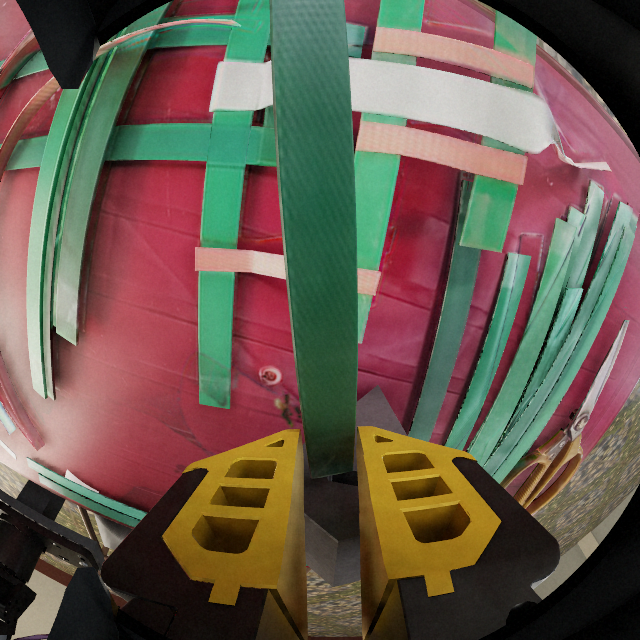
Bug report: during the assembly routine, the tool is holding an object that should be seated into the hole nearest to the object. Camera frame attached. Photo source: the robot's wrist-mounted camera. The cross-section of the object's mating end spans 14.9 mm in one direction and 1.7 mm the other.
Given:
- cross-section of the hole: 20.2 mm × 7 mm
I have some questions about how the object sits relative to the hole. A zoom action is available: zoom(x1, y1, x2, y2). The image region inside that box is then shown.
zoom(220, 320, 460, 560)
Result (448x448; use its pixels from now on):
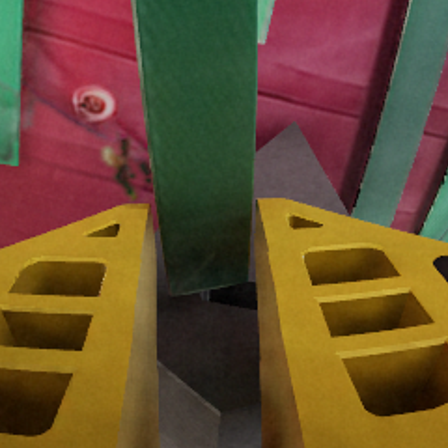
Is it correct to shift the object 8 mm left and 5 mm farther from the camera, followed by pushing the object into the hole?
No. That move goes the wrong way. Swing the object's rear end 4° right and 5° farther from the camera, pivoting on its leading end. Turn it 22° clockwise, as seen from its rear end. Shift the object 8 mm right and 5 mm farther from the camera. Then guide it straight in.
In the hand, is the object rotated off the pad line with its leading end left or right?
right
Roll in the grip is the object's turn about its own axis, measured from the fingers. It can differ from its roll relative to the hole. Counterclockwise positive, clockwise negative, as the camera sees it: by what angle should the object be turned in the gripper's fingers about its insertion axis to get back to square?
-7°
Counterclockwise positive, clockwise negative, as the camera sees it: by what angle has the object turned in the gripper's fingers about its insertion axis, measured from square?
7°
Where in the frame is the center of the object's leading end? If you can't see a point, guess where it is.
(208, 288)
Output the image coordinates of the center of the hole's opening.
(253, 295)
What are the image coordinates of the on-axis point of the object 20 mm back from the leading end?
(202, 216)
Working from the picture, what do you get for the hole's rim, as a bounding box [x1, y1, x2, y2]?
[201, 274, 306, 315]
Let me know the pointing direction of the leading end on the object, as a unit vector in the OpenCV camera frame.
[0.07, 0.88, 0.47]
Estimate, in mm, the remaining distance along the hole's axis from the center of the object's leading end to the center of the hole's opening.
7 mm
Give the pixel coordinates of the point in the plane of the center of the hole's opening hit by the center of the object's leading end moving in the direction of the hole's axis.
(207, 311)
